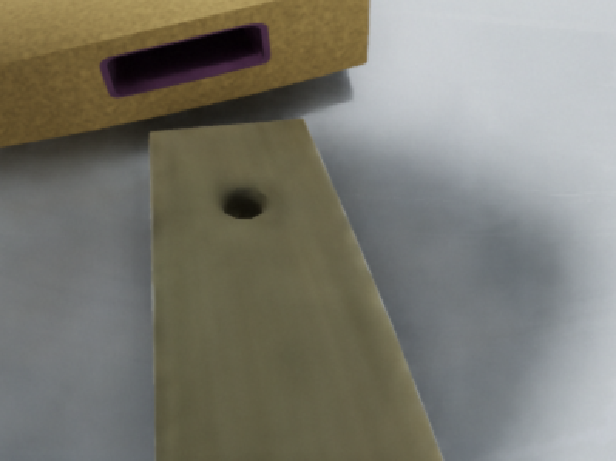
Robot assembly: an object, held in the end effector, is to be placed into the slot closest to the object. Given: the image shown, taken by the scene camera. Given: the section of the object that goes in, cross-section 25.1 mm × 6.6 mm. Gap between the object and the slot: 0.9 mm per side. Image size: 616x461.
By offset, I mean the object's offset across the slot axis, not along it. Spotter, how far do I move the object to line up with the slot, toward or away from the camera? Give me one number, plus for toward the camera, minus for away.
+7.9 mm

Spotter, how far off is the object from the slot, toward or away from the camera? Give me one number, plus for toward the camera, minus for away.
-7.9 mm

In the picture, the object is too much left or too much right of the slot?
Too much right

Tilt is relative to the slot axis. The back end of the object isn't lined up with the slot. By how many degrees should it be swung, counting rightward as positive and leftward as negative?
+2°

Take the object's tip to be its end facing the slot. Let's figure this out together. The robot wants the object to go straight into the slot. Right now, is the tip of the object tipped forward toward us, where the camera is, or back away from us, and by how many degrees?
Back away from us, 14 degrees.

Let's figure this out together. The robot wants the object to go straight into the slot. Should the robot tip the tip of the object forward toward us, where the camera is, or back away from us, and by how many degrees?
Forward toward us, 14 degrees.

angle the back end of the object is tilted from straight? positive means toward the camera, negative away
+14°

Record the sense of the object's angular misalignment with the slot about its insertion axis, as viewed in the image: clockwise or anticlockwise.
clockwise

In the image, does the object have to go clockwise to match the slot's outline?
No.

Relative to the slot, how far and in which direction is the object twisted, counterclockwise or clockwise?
It's twisted 9° clockwise.
